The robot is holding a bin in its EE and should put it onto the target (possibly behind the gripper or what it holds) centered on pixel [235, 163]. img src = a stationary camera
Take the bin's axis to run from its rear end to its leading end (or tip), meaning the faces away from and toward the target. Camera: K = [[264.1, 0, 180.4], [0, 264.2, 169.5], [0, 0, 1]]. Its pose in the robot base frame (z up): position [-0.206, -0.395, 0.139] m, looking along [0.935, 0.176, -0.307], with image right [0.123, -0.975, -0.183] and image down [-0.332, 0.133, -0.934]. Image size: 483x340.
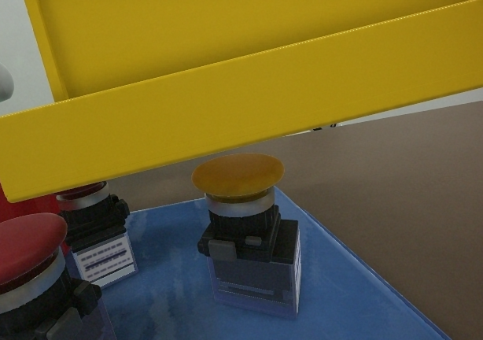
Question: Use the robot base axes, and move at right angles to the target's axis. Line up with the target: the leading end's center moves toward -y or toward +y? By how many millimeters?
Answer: +y, 2.7 mm
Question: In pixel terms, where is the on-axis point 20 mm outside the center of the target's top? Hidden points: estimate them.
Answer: (229, 118)
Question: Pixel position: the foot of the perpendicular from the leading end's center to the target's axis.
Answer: (230, 129)
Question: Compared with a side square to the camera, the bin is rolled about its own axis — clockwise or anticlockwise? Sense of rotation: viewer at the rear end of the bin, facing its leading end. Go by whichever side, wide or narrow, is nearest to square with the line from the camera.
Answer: Anticlockwise
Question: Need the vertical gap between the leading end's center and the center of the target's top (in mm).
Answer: 15.4 mm
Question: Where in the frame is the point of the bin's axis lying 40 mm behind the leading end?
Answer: (216, 28)
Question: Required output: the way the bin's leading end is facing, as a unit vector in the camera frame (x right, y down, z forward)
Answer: [0.24, 0.96, 0.15]
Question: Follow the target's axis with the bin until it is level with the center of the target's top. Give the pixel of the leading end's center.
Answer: (241, 161)
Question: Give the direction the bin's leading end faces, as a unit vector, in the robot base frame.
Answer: [-0.15, -0.08, -0.99]
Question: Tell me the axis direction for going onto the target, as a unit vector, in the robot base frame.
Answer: [0.00, 0.00, -1.00]
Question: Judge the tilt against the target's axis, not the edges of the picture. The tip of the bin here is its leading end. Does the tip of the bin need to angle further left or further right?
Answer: Further left
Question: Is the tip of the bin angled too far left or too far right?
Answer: Too far right
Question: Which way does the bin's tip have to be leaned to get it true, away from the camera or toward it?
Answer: Away
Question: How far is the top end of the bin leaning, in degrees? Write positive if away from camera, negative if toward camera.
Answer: +8°
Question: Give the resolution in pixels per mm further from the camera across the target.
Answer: 0.7
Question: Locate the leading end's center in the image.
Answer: (237, 127)
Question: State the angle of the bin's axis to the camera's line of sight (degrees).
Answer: 88°
